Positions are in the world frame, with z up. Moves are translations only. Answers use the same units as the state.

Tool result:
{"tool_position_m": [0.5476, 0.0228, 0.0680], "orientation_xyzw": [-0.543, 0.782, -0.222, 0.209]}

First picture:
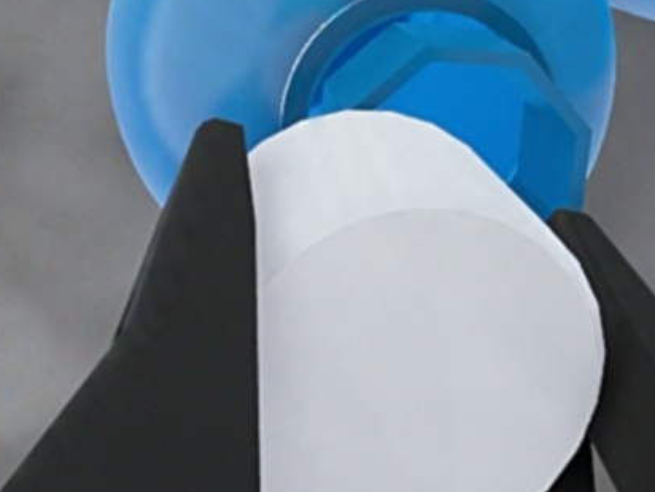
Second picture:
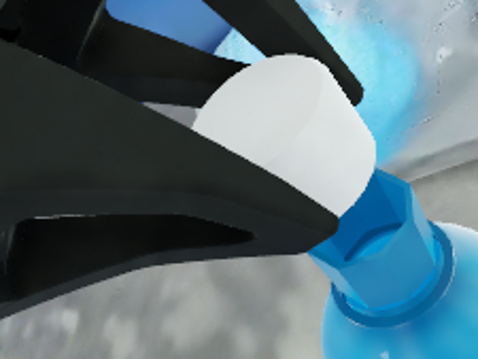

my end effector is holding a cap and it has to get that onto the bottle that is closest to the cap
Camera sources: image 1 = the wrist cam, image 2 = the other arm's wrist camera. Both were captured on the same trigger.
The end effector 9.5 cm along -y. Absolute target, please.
[0.5476, -0.0722, 0.0680]
